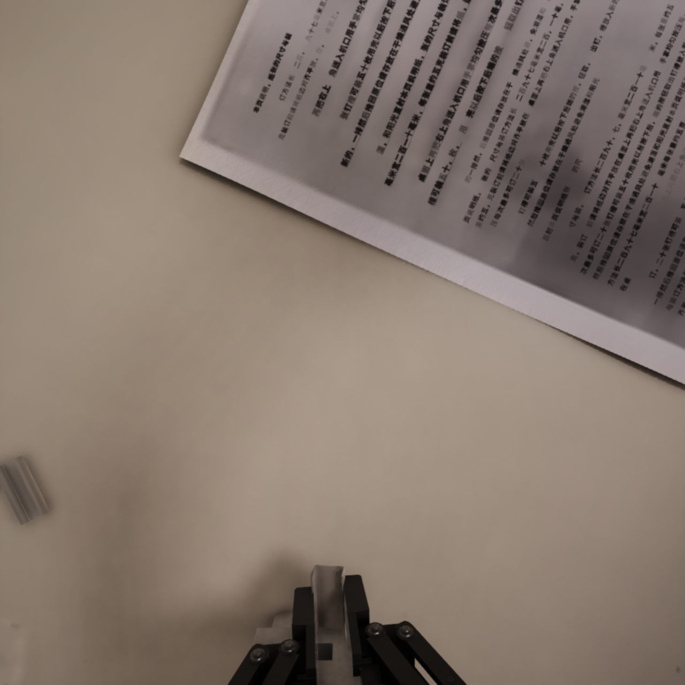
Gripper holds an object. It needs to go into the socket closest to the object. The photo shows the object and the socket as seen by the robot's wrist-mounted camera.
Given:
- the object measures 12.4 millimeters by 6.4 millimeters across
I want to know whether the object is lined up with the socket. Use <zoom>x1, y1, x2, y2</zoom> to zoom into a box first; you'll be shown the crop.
<zoom>270, 545, 410, 685</zoom>
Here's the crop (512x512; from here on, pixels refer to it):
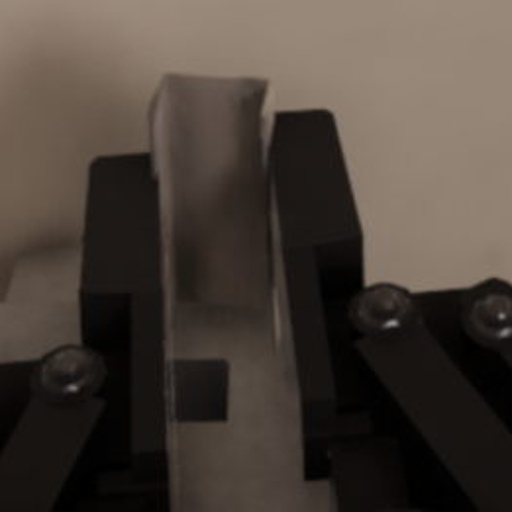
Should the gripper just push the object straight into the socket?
Not yet. Swing the object's rear end 8 degrees closer to the camera, pivoting on its leading end. Roll it 7 degrees counterclockwise, as seen from its rear end. Shift the object 7 mm left. Then push it straight in.
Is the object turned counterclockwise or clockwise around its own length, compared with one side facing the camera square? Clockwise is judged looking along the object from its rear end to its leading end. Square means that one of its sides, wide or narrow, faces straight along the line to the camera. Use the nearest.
clockwise
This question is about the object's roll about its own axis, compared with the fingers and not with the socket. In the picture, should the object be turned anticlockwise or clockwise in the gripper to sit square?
anticlockwise
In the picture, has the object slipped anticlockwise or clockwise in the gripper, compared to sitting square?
clockwise
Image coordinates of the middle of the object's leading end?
(224, 325)
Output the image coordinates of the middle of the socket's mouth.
(167, 390)
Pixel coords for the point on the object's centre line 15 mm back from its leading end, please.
(217, 201)
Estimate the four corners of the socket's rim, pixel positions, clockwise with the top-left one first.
(110, 361), (229, 358), (227, 421), (103, 423)
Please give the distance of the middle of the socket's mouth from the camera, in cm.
22.1 cm
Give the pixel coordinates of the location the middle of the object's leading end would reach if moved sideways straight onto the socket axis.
(163, 333)
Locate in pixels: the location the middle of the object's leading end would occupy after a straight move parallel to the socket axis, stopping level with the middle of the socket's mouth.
(228, 382)
